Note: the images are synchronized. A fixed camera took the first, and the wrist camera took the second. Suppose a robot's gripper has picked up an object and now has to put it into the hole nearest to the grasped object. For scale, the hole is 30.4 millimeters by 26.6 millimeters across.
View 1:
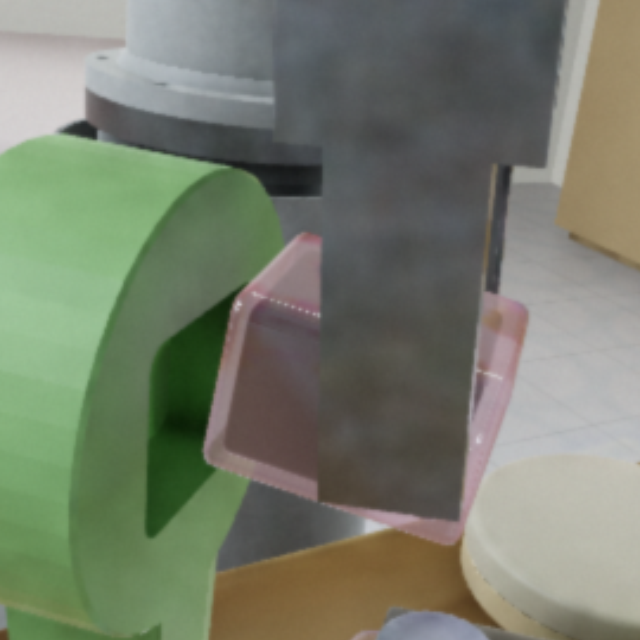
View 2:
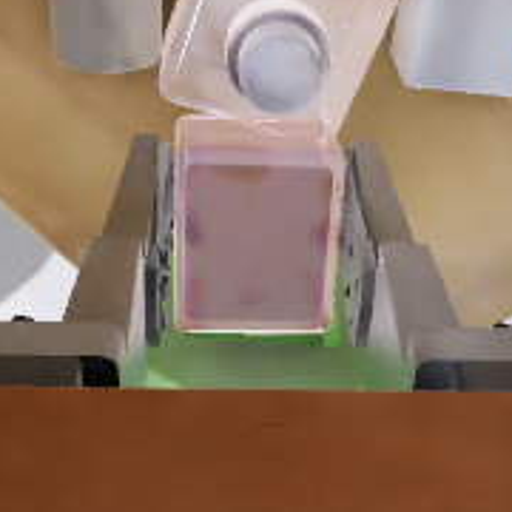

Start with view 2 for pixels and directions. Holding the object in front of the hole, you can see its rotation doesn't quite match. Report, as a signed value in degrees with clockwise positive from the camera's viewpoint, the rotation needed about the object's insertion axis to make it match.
+2 degrees
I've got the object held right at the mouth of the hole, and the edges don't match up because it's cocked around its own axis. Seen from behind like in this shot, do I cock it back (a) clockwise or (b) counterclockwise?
a
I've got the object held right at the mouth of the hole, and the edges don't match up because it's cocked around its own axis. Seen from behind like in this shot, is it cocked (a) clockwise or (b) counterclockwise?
b
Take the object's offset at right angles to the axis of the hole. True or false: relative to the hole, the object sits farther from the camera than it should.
False
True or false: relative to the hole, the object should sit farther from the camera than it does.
True
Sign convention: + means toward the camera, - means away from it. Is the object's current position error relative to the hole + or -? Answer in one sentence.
The error is +.
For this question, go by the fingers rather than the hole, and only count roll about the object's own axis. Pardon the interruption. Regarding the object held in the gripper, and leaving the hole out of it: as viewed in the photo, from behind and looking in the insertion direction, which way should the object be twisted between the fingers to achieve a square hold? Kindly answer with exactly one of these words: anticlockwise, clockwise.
clockwise
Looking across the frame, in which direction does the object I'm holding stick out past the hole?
To the left.
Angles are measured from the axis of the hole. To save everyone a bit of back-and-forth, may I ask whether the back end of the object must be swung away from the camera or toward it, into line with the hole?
Toward
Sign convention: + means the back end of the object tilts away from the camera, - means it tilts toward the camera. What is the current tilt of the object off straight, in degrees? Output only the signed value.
+7
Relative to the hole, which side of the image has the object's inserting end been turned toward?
Right
